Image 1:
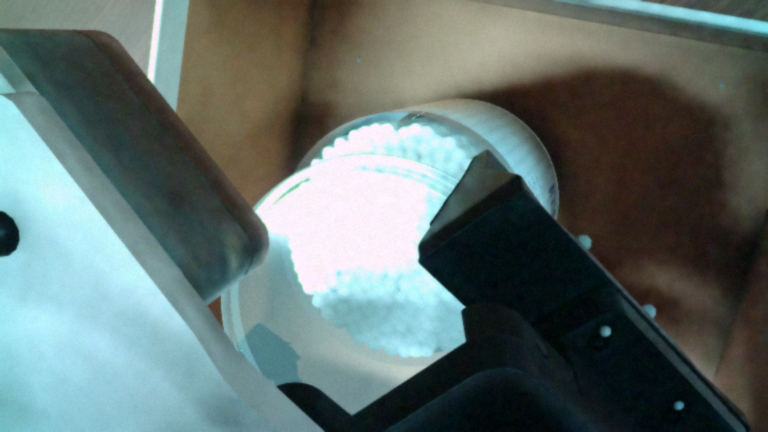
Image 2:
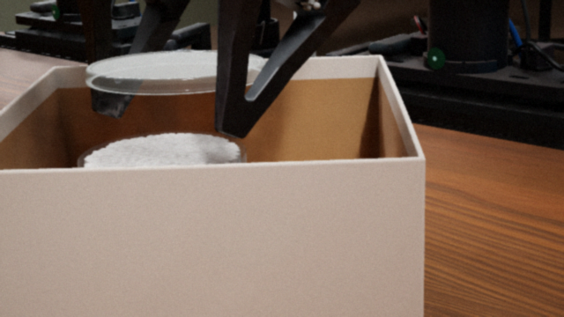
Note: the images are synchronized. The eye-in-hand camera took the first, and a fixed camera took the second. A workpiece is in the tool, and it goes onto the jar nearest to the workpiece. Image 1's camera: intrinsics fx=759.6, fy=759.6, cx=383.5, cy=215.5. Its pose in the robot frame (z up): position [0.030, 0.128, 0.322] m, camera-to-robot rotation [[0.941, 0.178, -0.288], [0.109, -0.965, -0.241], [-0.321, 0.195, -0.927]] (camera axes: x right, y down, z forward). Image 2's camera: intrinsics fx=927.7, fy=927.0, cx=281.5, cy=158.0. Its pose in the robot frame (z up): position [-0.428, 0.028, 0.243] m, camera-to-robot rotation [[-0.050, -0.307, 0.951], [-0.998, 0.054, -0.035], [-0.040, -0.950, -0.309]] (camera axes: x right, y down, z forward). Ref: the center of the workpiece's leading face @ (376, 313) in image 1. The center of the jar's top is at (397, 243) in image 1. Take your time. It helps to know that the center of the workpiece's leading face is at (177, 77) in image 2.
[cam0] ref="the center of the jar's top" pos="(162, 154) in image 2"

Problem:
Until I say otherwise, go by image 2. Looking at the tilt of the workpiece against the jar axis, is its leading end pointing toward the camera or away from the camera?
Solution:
toward
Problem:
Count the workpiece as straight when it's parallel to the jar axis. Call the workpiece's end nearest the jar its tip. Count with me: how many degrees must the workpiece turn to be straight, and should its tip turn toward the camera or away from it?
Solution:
3 degrees, away from the camera.
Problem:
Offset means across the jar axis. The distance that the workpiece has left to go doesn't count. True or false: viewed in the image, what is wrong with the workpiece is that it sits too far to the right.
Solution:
True
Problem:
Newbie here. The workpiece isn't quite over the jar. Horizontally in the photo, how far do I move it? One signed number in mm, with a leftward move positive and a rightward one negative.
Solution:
+10 mm
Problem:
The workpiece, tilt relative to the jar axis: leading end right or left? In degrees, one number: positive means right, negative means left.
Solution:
-1
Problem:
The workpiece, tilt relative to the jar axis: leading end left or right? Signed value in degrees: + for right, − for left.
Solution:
-1
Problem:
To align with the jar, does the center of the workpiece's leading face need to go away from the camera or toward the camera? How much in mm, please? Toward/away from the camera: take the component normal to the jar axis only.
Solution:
toward, 5 mm
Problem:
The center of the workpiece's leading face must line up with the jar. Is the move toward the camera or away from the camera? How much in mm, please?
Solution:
toward, 5 mm
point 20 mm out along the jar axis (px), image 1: (374, 260)
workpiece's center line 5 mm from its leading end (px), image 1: (370, 320)
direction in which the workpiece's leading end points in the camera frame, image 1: [0.27, -0.22, 0.94]
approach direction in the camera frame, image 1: [0.32, -0.20, 0.93]
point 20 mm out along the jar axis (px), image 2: (158, 111)
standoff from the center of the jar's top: 34 mm
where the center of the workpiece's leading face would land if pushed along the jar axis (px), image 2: (183, 149)
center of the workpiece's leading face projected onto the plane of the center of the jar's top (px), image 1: (414, 277)
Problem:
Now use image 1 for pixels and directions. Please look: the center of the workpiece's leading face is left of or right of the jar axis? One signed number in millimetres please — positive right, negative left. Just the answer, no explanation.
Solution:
5
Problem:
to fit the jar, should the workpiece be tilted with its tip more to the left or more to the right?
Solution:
right
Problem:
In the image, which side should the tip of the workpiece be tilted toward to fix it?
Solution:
Right
